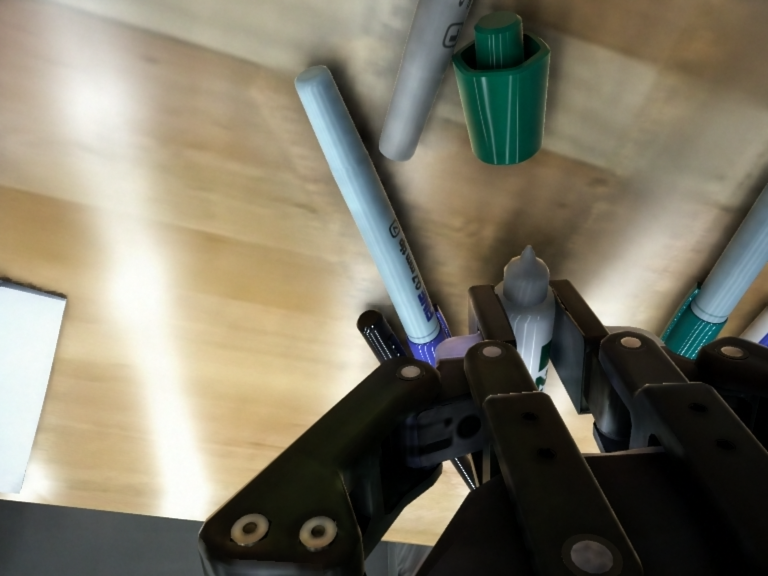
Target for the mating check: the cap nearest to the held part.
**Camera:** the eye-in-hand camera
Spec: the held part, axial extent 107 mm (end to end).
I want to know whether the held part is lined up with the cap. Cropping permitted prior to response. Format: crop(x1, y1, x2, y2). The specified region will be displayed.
crop(340, 60, 710, 430)
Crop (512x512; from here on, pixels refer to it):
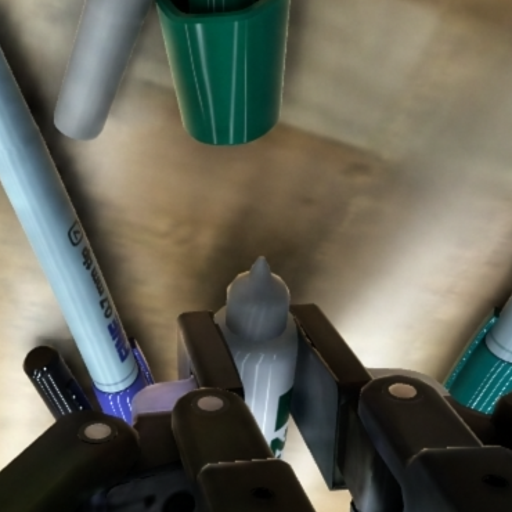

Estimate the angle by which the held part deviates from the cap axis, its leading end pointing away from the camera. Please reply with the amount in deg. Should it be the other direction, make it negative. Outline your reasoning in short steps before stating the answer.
Leading end at [261, 257]
30 mm back along its center line: [248, 379]
If it were straight, that would be at [265, 360]
The difference has a component of 20.7 px towards the camera
At about 3.69 px/mm, that's 20.7 / 3.69 = 5.6 mm
Its rear end leans asin(5.6 / 30) = 11° that way, so its leading end points away from the camera
Answer: 11

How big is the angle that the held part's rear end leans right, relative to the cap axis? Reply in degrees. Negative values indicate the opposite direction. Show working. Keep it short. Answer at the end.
Leading end at [261, 257]
30 mm back along its center line: [248, 379]
If it were straight, that would be at [265, 360]
The difference has a component of 17.8 px left
At about 4.89 px/mm, that's 17.8 / 4.89 = 3.6 mm
Its rear end leans asin(3.6 / 30) = 7° that way, so its leading end points right
Answer: -7

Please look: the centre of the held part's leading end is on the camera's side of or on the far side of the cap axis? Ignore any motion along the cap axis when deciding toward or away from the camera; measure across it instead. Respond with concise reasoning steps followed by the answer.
Leading end at [261, 257], cap at [230, 118]
Gap along the axis ≈ 29.1 mm
Pushed straight in, it lands at [257, 123]
Its miss has a component of 8.2 px towards the camera
Scale that way ≈ 3.49 px/mm
Offset = 8.2 / 3.49 = 2.3 mm
Answer: camera's side

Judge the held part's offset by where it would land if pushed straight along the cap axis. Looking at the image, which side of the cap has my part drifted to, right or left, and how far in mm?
Right, 4.2 mm

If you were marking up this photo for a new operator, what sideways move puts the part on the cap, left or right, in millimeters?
Left, 4.2 mm

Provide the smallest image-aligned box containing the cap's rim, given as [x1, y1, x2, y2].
[187, 94, 275, 143]

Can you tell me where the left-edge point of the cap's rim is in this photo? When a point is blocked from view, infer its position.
[187, 122]

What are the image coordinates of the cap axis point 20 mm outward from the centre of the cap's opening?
[236, 213]
